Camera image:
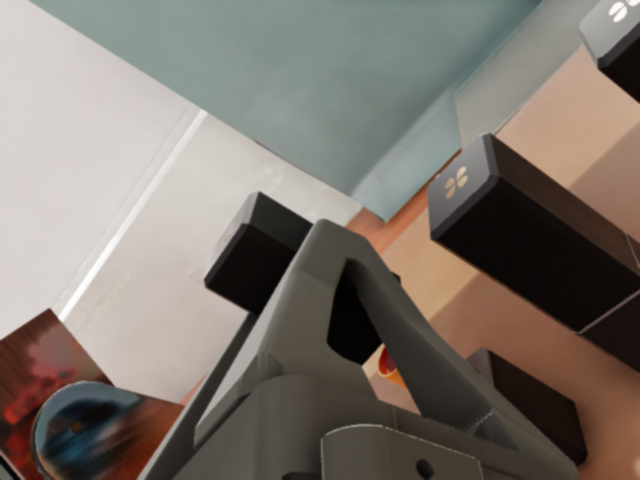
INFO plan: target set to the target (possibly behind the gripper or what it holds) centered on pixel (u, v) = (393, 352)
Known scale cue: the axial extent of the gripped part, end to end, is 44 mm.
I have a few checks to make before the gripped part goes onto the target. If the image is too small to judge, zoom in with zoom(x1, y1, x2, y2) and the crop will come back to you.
zoom(200, 180, 490, 470)
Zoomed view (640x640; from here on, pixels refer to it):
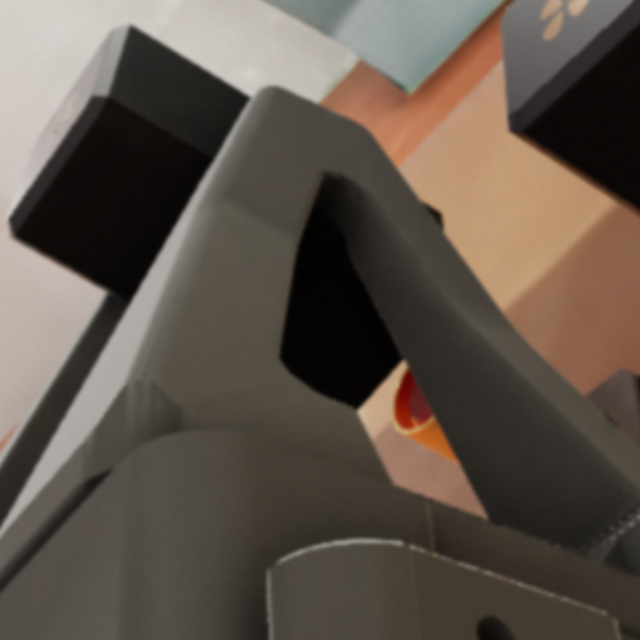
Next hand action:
Tilt the gripped part's back end 4.9° towards the camera, pivoting on its leading end. Shift the gripped part 4.5 mm down in the image. Then slide it straight on.
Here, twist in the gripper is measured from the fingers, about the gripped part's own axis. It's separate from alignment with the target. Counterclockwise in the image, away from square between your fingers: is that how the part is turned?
Yes
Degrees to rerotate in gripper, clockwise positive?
+7.6°
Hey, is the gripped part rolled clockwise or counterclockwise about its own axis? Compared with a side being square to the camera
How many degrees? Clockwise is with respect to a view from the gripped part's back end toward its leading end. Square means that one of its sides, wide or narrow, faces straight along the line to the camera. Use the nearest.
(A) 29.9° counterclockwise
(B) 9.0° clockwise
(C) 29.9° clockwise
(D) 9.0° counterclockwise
C
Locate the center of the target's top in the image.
(426, 381)
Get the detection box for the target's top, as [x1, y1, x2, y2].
[391, 330, 463, 433]
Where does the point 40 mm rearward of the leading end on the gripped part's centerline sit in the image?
(91, 140)
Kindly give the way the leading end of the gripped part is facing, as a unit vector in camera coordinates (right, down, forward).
[0.83, 0.50, 0.23]
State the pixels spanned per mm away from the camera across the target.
4.1
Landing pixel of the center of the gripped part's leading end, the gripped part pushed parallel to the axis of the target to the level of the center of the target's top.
(445, 347)
